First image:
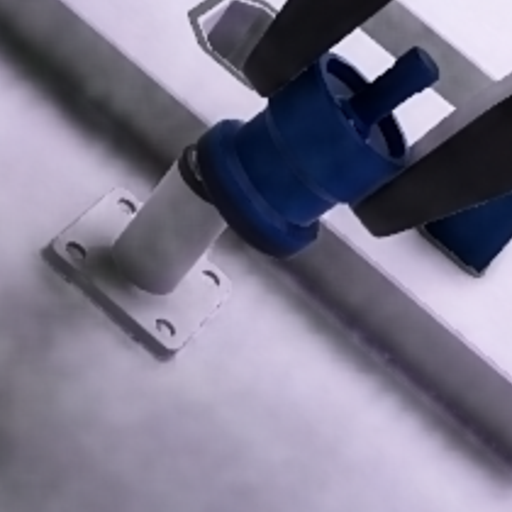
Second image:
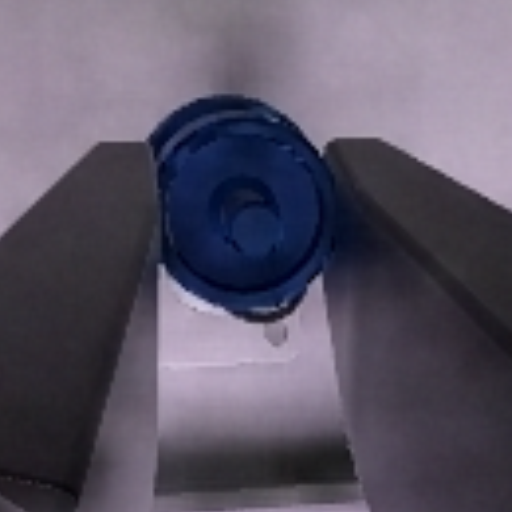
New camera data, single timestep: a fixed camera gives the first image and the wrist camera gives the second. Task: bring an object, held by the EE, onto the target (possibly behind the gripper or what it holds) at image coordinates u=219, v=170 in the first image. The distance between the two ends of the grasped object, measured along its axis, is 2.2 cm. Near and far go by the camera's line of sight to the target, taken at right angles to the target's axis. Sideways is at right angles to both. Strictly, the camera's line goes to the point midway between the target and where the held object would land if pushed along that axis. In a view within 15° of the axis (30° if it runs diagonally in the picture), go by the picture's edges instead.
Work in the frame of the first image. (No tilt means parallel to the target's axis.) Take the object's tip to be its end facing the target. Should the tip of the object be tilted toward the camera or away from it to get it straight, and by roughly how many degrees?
Away from the camera, 7°

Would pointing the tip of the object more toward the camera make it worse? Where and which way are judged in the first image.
Yes

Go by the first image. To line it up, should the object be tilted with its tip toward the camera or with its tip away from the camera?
Tilt it 7° with its tip away from the camera.

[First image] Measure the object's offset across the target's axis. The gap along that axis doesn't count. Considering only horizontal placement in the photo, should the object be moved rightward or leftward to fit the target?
It should be moved leftward.

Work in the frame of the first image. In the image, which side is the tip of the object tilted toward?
Left

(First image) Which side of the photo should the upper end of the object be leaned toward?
The left.

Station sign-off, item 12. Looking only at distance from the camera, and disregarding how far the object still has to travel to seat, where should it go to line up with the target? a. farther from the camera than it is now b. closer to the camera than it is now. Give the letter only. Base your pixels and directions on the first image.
a

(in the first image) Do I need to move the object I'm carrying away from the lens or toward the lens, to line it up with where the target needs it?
I need to move it away from the lens.
